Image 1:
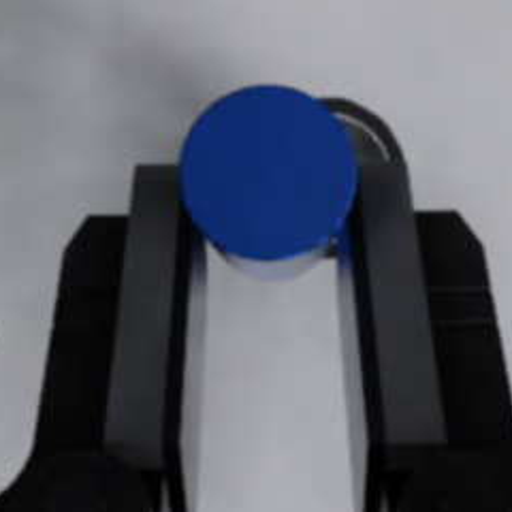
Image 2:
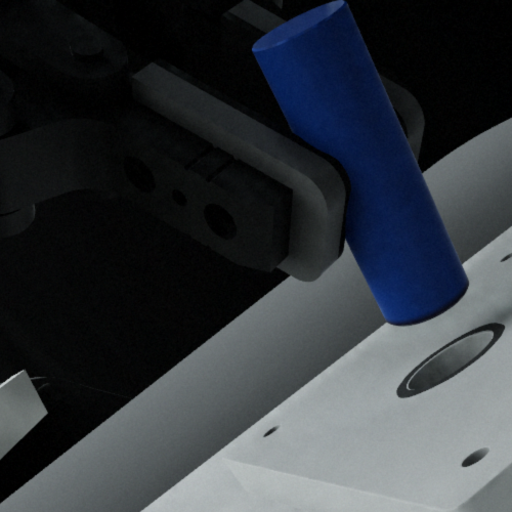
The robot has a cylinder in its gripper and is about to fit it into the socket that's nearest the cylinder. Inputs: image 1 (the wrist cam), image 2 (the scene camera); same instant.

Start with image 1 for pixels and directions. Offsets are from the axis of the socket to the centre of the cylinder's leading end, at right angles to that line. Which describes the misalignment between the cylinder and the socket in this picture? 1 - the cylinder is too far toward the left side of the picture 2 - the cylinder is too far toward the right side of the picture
1
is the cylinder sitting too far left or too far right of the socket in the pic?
too far left
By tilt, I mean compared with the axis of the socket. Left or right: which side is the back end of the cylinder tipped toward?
Right
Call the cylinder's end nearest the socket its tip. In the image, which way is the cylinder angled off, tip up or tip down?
Tip down
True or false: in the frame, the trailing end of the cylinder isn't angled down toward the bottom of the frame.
True
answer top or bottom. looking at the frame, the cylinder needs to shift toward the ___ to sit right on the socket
top
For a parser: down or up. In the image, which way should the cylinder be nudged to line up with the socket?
up
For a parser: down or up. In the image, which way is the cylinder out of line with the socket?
down
